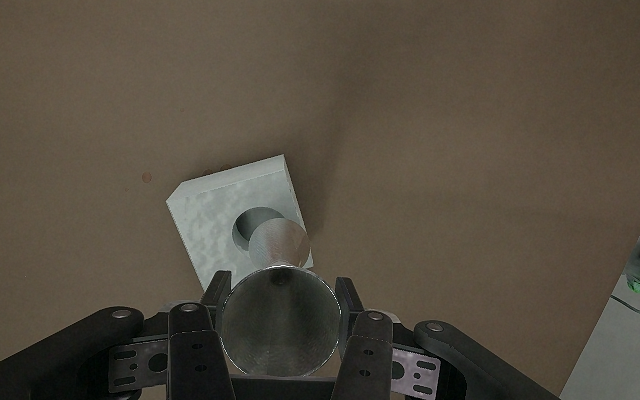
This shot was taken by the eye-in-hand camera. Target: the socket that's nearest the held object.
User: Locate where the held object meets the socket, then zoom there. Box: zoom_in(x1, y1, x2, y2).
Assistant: zoom_in(140, 120, 420, 400)
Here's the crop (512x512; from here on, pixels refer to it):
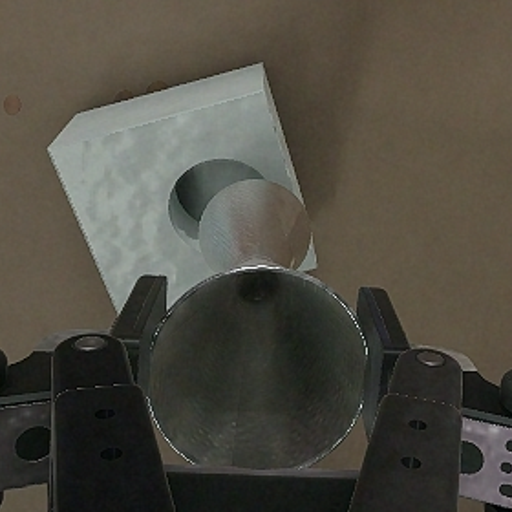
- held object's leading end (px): (255, 234)
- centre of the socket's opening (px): (222, 208)
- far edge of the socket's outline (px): (220, 255)
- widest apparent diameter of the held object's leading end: 113 px
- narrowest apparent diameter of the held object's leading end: 108 px
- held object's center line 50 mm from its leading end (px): (256, 276)
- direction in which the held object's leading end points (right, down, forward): [-0.11, -0.13, 0.98]
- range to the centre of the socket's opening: 28.7 cm
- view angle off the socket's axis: 24.3°
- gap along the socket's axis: 25.7 mm
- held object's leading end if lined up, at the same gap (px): (219, 236)
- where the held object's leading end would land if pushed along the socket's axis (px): (255, 206)
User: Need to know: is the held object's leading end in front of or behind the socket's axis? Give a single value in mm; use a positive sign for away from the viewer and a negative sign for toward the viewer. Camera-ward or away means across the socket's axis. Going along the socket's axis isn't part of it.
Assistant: -1.5
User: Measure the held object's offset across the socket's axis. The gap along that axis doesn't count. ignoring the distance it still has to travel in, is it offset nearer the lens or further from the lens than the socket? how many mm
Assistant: nearer the lens, 1.5 mm
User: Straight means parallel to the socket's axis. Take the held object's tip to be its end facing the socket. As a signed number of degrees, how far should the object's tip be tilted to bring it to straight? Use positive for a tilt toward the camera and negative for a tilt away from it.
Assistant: +11.5°
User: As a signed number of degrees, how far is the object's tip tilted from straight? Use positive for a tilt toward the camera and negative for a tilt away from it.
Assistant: -11.5°
